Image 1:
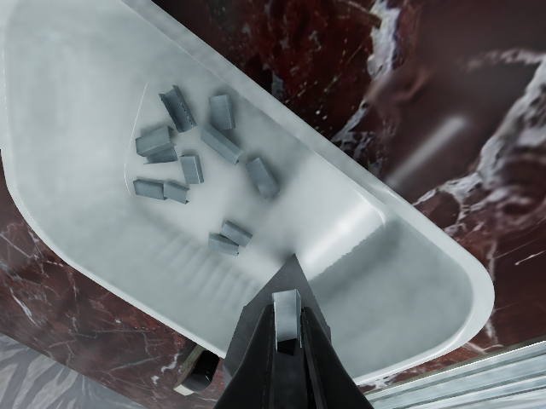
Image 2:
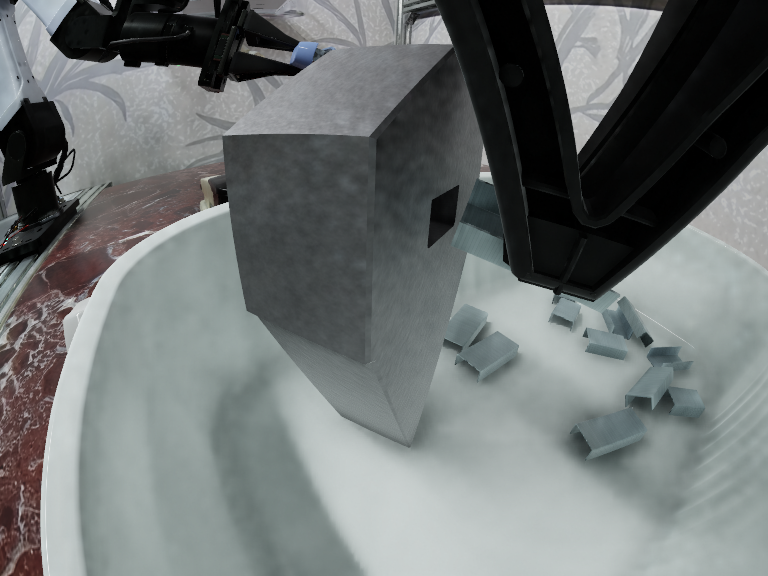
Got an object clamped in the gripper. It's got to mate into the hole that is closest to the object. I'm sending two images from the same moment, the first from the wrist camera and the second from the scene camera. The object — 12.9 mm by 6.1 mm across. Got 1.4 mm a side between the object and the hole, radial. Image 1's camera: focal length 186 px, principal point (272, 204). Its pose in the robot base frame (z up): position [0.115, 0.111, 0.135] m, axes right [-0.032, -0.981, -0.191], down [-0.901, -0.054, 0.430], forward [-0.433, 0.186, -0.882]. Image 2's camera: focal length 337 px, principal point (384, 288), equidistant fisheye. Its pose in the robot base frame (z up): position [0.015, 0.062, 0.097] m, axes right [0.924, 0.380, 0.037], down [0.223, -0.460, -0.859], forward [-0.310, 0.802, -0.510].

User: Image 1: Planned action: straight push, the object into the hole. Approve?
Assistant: Not yet. Swing the object's tail end 10.0° to the right and 12.6° nearer to the camera, pivoting on its leading end. Turn it 21.9° clockwise, as seen from its tail end. Shift the object 3.0 mm to the left and 2.1 mm further from the camera. Then guide it straight in.
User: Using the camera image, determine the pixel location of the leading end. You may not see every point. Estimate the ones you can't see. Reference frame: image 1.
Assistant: (287, 344)
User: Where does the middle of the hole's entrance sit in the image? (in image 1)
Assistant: (281, 343)
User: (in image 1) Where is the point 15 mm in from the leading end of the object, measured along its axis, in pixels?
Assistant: (286, 320)
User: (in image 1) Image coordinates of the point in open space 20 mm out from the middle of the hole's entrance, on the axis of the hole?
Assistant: (285, 320)
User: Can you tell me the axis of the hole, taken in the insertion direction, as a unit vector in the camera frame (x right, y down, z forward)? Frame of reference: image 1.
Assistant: [-0.07, 0.89, 0.45]
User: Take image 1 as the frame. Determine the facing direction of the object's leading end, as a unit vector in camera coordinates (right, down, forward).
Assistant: [0.04, 0.98, 0.21]
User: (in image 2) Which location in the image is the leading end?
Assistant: (464, 211)
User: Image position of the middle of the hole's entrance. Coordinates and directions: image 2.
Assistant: (444, 214)
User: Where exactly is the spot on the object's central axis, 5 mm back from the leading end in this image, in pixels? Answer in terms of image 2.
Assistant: (491, 222)
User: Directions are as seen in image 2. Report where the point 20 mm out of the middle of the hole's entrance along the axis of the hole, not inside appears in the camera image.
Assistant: (551, 240)
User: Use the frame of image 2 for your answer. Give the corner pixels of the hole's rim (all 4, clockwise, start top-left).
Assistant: (431, 200), (459, 184), (454, 225), (426, 250)
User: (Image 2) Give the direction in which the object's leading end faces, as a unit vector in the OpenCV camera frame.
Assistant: [-0.91, -0.39, 0.14]
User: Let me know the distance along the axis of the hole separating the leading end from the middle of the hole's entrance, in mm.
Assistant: 4.3 mm
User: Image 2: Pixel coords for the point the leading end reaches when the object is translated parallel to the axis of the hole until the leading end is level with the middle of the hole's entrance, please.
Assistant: (440, 206)
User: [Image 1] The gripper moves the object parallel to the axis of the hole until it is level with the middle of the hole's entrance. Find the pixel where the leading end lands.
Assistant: (286, 349)
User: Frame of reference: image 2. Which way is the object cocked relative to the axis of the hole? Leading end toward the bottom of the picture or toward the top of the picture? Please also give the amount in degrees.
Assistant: up, 9.6°
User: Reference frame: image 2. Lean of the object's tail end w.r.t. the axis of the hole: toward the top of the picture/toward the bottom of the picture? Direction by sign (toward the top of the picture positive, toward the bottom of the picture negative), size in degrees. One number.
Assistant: -9.6
